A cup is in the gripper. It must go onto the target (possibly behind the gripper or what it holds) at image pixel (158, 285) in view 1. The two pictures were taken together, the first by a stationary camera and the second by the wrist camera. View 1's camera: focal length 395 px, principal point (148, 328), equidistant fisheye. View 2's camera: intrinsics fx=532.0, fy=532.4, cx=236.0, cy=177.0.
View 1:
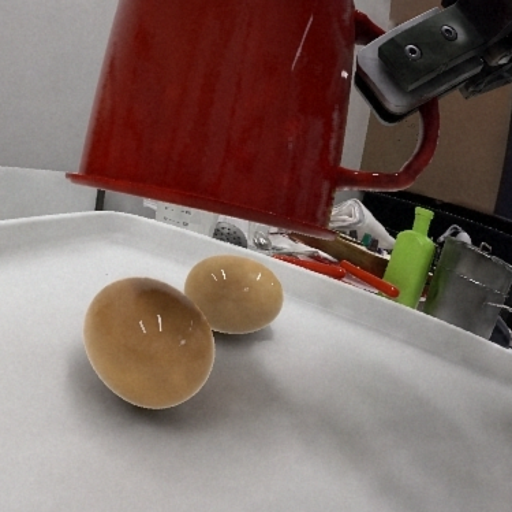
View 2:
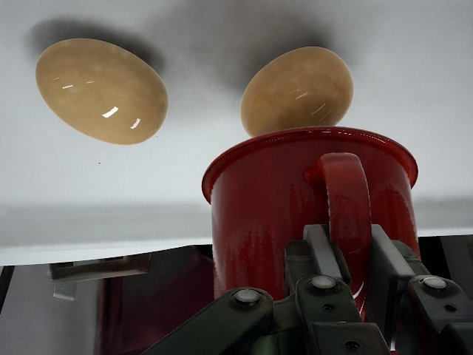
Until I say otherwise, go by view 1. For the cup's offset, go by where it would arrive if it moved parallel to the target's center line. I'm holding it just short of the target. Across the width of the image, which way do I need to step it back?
To the left.
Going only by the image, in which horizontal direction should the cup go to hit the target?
Leftward
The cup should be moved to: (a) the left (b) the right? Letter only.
a
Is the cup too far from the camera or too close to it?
Too far from the camera, by 1.4 mm.
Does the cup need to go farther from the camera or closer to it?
Closer to the camera, by 1.4 mm.
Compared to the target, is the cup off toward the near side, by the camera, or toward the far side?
Toward the far side, 1.4 mm.
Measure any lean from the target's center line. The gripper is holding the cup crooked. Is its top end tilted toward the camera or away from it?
away
